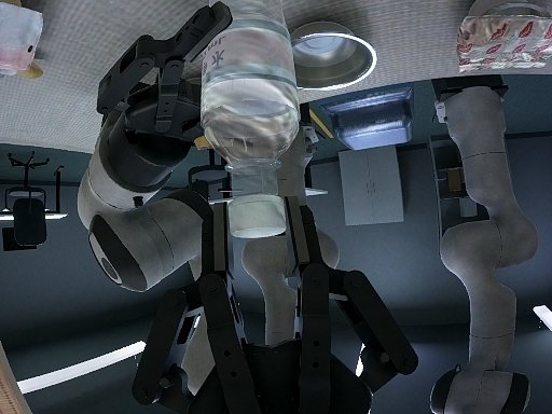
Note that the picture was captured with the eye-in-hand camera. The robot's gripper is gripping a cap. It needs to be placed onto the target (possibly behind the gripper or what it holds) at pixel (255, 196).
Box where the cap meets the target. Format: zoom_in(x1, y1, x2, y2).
zoom_in(210, 160, 320, 270)
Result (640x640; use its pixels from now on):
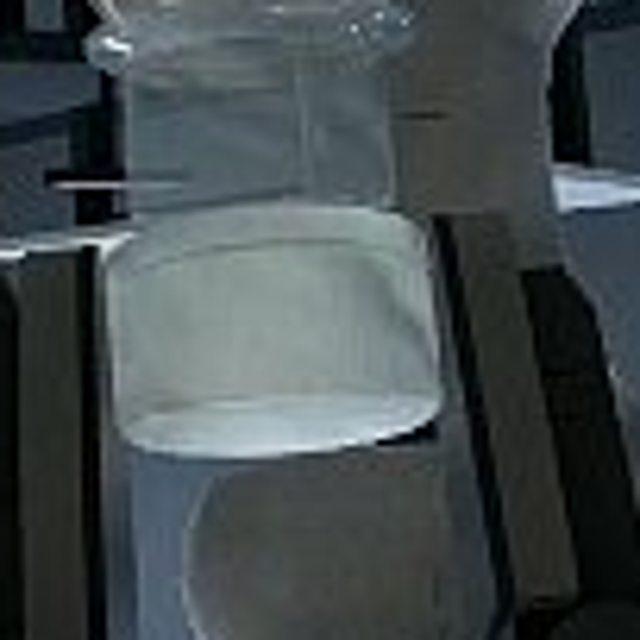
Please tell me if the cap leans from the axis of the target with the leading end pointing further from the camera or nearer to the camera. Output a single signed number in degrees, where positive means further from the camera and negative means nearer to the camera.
14
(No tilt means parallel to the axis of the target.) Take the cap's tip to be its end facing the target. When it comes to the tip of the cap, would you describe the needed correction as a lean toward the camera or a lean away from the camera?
Toward
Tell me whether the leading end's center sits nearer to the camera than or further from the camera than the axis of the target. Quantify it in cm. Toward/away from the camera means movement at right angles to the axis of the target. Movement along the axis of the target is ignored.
Hard to tell from this view: probably between 1.90 cm nearer and 0.90 cm further. A closer look or another angle would help.
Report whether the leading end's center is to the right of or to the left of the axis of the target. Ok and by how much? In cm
left, 0.01 cm
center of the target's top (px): (263, 216)
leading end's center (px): (265, 257)
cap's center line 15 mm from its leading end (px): (278, 415)
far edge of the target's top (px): (264, 226)
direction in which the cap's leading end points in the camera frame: [-0.10, -0.96, 0.27]
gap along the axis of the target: 0.39 cm
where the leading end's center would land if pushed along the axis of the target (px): (262, 216)
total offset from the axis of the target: 0.04 cm
